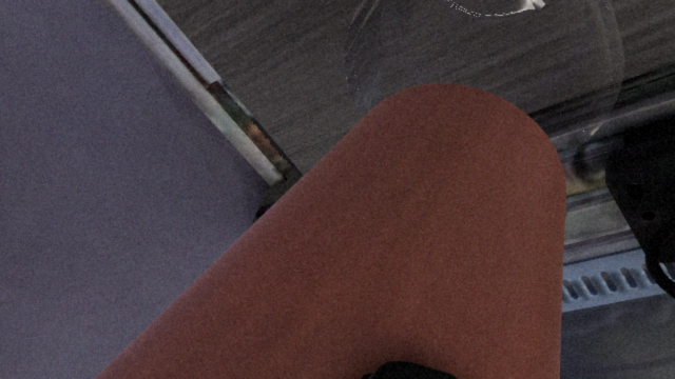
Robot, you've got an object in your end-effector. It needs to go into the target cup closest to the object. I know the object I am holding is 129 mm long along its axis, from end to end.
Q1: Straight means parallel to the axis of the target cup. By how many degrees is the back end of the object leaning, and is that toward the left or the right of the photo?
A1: 9°, toward the left.

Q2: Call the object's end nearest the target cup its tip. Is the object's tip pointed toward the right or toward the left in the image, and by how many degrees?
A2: Toward the right, 9°

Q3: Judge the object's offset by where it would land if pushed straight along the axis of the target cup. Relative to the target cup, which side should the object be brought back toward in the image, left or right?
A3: Right

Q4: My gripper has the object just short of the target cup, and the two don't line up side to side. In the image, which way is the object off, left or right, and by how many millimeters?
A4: Left, 1.6 mm

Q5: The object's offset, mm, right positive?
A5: -1.6 mm

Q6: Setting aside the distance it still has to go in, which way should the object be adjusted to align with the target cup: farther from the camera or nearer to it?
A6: Nearer

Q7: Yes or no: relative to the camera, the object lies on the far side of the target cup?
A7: Yes

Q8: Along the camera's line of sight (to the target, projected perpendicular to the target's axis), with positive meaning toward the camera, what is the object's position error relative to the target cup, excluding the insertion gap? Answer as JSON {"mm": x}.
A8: {"mm": -10.7}

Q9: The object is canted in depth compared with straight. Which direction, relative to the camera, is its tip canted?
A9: Away from the camera

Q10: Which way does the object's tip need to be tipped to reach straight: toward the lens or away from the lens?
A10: Toward the lens, by 6°.
